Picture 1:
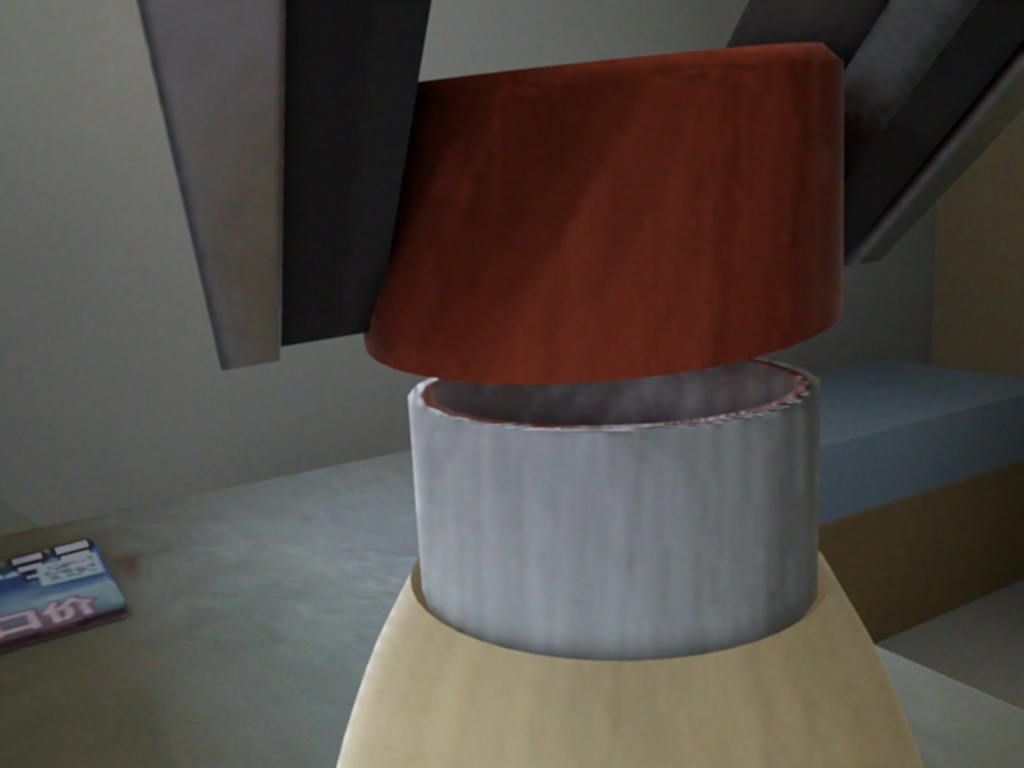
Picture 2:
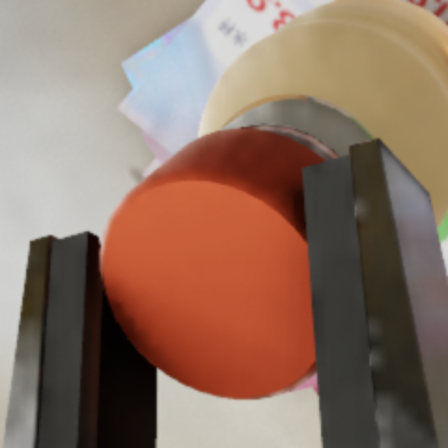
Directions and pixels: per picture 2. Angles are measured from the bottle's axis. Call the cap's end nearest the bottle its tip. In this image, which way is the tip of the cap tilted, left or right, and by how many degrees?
Right, 3 degrees
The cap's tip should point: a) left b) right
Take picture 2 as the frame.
a
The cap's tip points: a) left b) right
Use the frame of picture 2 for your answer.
b
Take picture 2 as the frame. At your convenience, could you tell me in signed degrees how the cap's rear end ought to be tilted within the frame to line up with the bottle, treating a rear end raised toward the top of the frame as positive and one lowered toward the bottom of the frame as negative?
+6°
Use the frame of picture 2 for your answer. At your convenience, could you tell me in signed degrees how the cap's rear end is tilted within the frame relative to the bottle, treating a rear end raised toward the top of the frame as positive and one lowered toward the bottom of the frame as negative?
-6°
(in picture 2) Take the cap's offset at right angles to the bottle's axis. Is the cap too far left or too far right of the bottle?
left
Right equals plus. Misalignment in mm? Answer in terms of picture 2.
-1.2 mm
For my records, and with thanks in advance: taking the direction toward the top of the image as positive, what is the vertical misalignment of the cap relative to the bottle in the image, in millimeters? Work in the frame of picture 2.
-1.8 mm
